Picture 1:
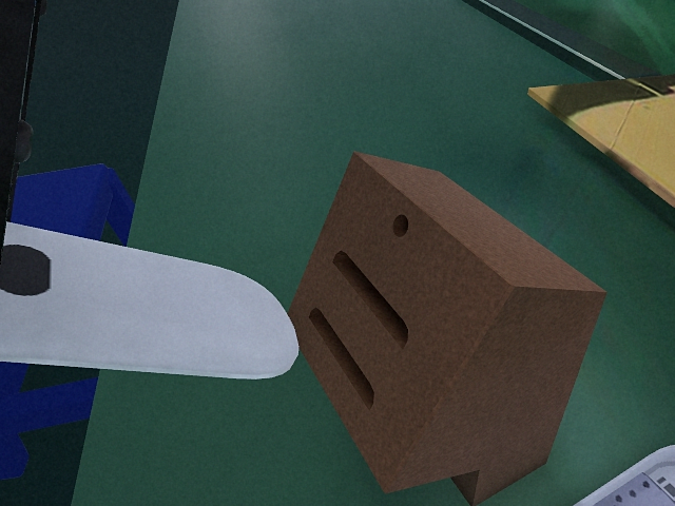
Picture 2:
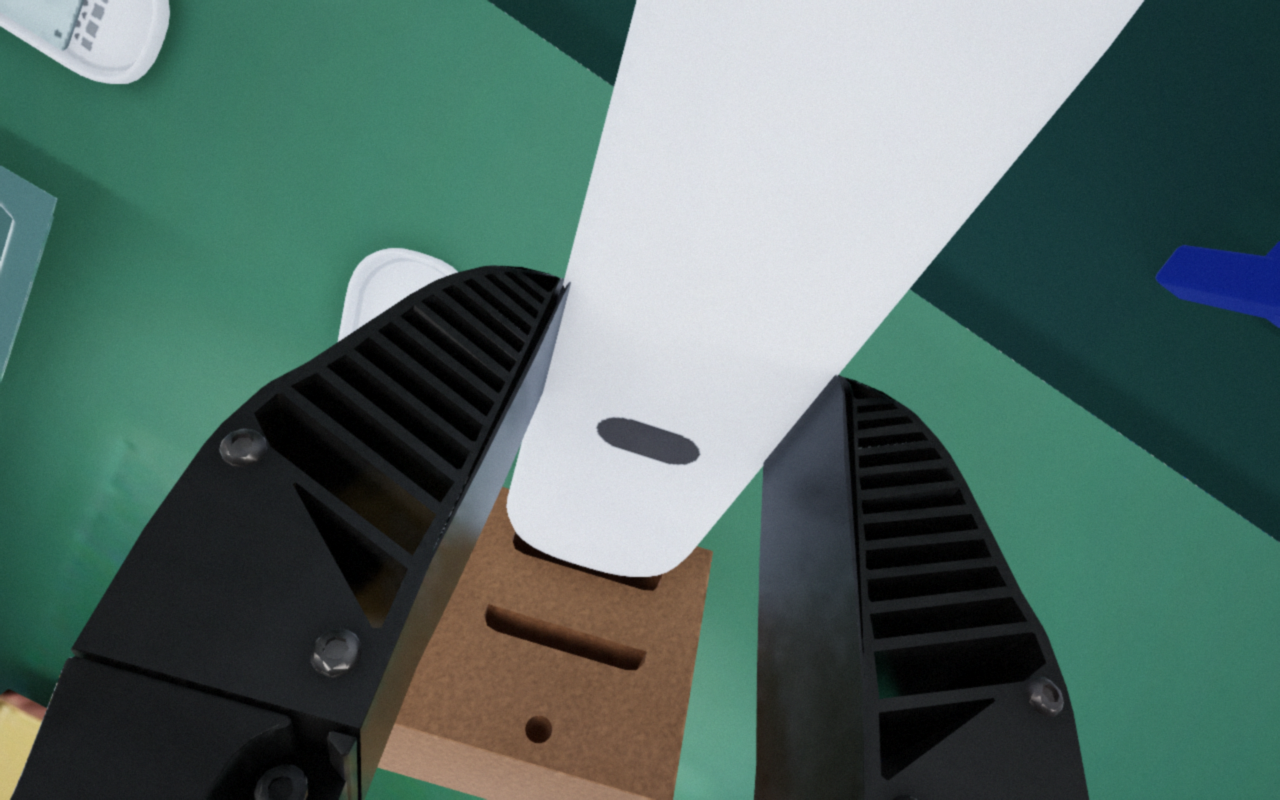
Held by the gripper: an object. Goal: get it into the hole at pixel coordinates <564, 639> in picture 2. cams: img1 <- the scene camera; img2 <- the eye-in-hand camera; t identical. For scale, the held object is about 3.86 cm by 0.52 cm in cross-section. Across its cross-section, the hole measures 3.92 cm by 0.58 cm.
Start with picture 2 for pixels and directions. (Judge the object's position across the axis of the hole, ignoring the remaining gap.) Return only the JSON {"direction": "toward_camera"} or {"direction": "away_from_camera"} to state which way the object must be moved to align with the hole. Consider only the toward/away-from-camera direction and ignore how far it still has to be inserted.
{"direction": "toward_camera"}
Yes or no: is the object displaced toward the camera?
No
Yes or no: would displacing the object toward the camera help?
Yes
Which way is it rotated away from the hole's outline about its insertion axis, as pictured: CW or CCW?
CCW
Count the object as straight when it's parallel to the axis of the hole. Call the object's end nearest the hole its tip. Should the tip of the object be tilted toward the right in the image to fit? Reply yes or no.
yes
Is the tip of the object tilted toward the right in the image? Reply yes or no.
no
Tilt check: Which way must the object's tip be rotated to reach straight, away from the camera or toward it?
The tip must be rotated 7° toward the camera.
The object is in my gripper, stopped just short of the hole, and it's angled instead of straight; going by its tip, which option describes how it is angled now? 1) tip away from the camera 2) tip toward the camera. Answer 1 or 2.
1
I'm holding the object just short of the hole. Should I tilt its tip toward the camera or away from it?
Toward the camera.
